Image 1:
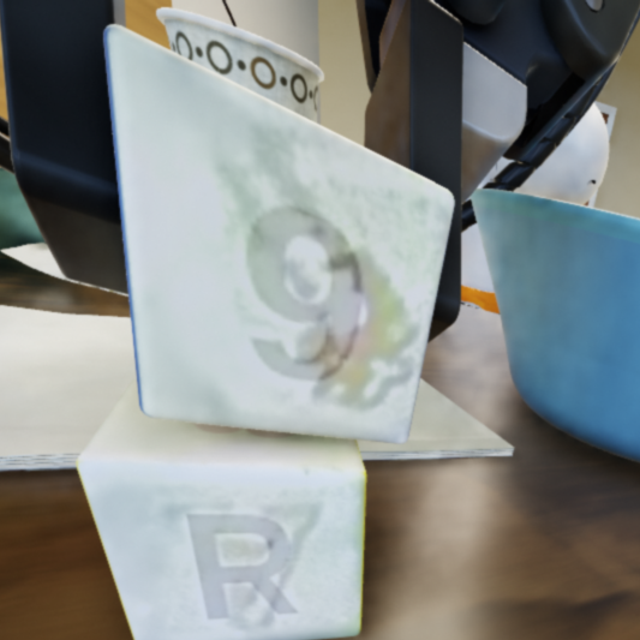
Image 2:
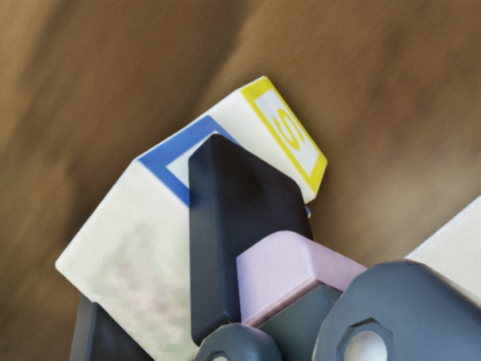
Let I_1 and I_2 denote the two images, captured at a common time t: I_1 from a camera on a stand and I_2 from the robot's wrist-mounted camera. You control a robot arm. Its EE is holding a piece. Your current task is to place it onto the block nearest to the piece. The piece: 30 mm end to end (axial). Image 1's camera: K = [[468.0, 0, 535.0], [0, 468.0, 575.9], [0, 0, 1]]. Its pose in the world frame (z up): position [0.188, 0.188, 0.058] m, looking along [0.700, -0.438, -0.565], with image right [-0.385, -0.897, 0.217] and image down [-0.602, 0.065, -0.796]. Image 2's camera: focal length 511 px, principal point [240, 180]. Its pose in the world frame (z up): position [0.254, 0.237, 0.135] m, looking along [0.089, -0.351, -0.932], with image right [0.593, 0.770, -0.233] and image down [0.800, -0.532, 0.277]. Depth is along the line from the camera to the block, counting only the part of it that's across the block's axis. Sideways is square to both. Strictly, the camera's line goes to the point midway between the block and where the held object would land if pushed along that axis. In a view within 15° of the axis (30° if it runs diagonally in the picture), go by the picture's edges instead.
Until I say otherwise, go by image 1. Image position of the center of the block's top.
[241, 420]

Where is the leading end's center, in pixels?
[272, 394]

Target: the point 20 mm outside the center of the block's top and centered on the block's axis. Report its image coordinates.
[217, 247]

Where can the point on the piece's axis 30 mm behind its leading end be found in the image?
[284, 128]

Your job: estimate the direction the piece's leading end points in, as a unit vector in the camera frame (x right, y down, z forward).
[-0.32, 0.81, 0.49]

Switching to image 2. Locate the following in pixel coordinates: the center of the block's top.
[224, 179]

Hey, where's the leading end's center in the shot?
[218, 206]

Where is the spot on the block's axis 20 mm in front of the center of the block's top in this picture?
[196, 208]

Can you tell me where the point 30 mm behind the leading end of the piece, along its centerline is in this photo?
[155, 277]

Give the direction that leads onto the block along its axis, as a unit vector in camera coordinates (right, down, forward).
[0.23, -0.28, 0.93]

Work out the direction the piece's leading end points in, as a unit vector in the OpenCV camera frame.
[0.32, -0.36, 0.88]

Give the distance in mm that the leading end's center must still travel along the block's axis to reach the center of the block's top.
3 mm

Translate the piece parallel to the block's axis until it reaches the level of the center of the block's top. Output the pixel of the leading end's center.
[221, 202]

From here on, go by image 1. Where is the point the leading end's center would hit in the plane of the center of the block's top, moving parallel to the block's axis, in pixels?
[274, 412]

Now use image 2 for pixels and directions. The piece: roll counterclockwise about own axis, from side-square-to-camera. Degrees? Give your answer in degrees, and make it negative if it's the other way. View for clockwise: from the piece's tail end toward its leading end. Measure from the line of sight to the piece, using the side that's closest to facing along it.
-2.0

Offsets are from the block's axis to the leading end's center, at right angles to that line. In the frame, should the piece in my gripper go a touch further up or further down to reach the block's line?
up

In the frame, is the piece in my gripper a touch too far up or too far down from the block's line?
down

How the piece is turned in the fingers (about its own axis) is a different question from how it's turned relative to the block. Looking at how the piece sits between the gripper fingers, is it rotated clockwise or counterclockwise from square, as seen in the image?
Counterclockwise

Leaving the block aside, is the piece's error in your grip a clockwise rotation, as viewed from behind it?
No

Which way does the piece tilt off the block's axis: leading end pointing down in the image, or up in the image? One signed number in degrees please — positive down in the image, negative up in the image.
-5.2

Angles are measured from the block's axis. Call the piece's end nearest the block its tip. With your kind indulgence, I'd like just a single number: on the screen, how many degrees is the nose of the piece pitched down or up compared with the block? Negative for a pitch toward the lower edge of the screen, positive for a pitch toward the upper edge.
+5.2°

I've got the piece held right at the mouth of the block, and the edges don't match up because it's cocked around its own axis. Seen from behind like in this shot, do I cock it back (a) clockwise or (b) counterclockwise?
a

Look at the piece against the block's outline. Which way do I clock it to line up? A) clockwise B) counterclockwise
A

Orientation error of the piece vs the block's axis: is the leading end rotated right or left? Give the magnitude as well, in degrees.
right, 5.2 degrees

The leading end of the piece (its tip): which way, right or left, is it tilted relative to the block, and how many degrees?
Right, 5.2°

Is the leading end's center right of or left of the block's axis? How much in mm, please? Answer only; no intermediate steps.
left, 1 mm
